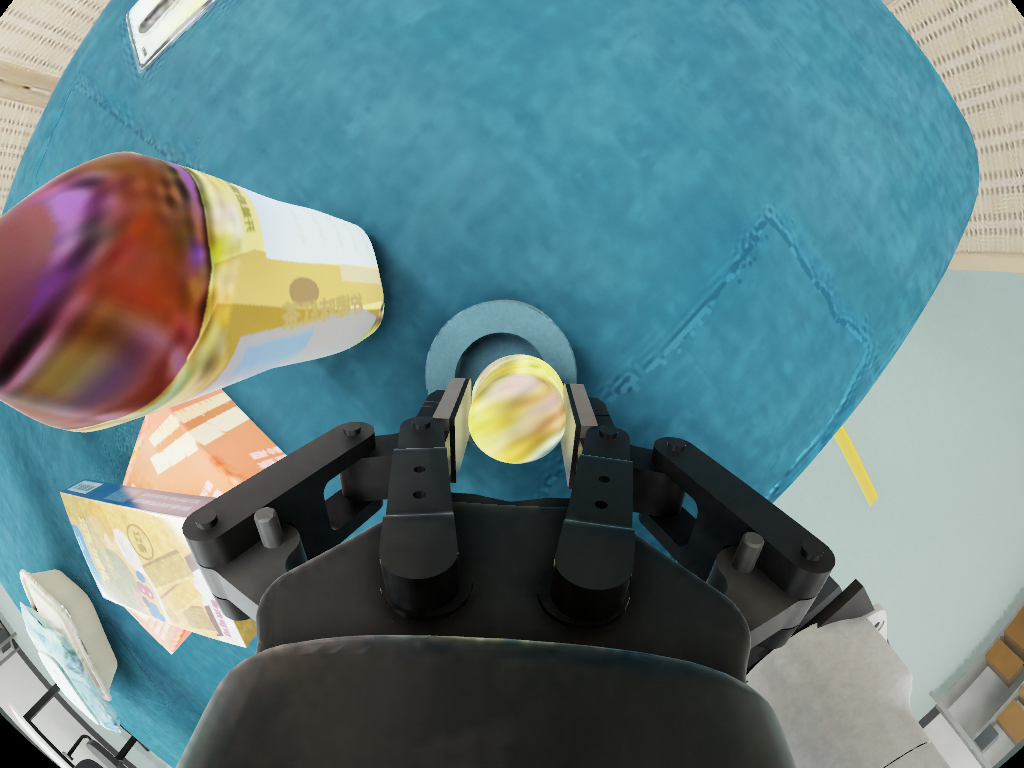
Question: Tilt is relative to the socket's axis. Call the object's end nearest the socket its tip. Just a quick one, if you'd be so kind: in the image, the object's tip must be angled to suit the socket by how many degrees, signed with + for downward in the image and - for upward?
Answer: +9°
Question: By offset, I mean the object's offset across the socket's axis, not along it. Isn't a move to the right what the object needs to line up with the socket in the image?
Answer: No
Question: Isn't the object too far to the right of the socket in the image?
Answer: Yes
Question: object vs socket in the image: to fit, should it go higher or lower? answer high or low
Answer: high
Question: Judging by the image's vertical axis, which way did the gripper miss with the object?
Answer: Down
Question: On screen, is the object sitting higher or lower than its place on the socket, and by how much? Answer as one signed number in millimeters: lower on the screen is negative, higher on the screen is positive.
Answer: -3.2 mm
